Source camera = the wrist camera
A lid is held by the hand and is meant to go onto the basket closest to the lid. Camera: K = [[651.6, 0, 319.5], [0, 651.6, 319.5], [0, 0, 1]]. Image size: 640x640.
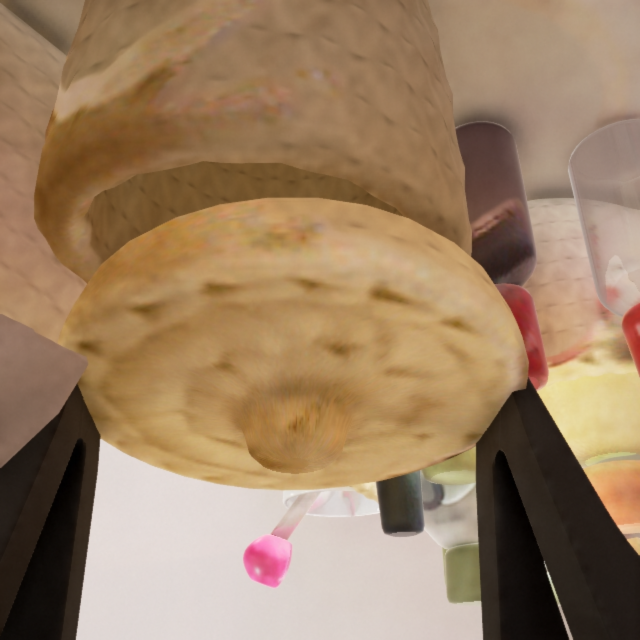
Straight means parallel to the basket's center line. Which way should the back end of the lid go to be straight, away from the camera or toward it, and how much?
Away from the camera, 6.2 degrees.
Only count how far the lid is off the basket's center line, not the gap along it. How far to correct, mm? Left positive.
6.0 mm
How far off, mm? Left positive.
-6.0 mm
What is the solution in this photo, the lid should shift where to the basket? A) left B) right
A
